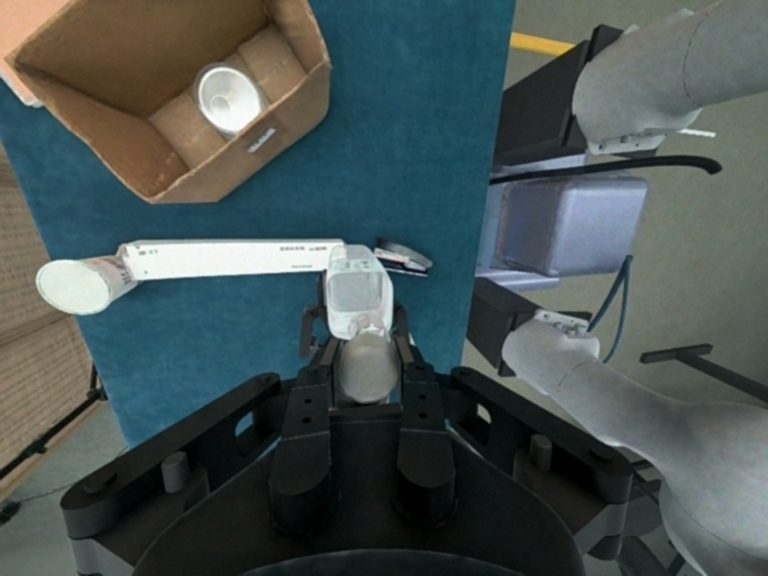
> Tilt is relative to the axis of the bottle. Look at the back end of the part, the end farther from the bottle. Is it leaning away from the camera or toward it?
Toward it

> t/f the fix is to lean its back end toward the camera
false

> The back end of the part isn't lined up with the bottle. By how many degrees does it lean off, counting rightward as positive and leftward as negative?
-5°

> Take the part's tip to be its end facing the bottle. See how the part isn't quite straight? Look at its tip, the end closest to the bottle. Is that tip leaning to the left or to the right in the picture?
Right

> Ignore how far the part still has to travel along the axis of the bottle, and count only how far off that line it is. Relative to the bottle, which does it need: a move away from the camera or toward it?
away

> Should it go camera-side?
No.

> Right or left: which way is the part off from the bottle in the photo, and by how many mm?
Left, 5 mm
